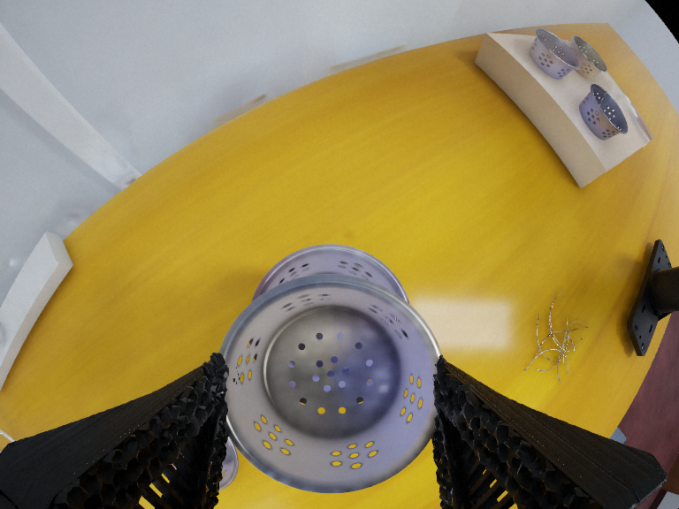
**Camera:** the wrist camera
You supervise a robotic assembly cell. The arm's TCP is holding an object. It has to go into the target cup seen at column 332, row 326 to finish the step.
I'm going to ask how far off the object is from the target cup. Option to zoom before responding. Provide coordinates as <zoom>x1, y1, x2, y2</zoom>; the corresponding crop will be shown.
<zoom>180, 160, 520, 500</zoom>
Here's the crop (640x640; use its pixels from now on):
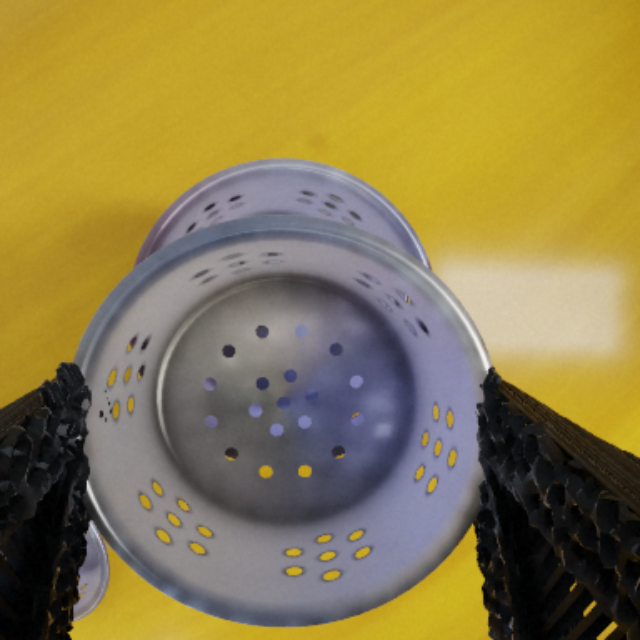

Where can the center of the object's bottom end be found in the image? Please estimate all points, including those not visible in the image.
(283, 402)

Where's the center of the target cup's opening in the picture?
(285, 313)

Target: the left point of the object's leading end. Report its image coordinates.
(154, 398)

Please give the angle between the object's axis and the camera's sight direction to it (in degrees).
10°

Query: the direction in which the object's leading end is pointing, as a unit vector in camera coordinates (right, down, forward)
[-0.02, 0.24, 0.97]

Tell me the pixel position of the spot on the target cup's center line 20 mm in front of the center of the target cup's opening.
(291, 316)

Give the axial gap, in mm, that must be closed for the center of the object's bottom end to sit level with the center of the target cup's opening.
Unclear when looking along the axis: probably 0 to 13 mm. A side view would help.

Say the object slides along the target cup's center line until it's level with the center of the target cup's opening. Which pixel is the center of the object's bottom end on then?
(282, 399)

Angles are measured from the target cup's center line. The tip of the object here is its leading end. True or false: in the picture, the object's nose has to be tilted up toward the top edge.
True

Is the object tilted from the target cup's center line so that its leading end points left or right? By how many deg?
right, 4°

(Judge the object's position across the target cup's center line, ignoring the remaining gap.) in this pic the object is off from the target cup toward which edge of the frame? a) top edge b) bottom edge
b

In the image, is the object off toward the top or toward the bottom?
Bottom
